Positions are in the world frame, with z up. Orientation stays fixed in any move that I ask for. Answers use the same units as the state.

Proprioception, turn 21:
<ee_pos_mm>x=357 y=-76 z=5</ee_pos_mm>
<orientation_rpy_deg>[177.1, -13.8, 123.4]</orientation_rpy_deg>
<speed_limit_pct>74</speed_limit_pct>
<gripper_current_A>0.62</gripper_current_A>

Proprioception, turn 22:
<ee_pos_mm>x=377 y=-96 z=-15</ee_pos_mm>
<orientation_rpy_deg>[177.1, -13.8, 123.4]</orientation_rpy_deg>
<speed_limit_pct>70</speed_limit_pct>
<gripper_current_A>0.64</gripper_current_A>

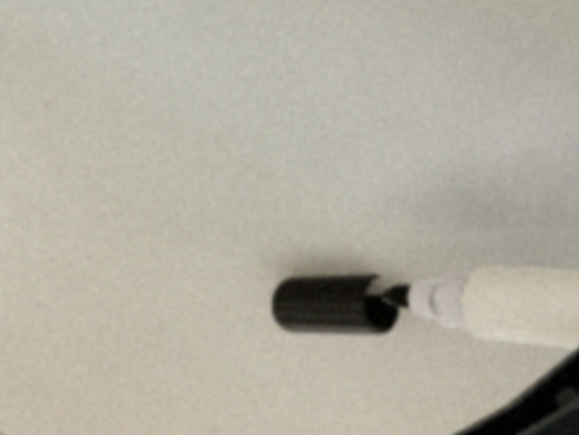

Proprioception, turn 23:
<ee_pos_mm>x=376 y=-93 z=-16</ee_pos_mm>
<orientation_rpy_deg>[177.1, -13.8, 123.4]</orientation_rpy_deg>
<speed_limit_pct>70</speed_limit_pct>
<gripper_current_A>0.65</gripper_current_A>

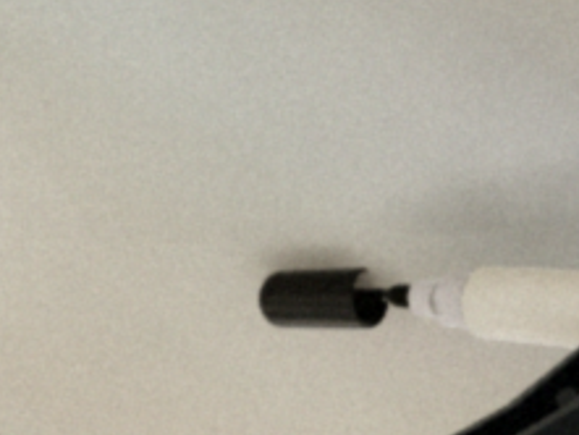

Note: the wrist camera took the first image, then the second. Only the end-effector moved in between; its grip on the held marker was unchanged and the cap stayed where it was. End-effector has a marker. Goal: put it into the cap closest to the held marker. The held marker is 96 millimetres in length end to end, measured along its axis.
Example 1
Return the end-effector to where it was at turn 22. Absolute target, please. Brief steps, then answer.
Now at x=376 y=-93 z=-16
Move by x=1 y=-3 z=1
x: 376 + 1 = 377
y: -93 - 3 = -96
z: -16 + 1 = -15
Final answer: x=377 y=-96 z=-15
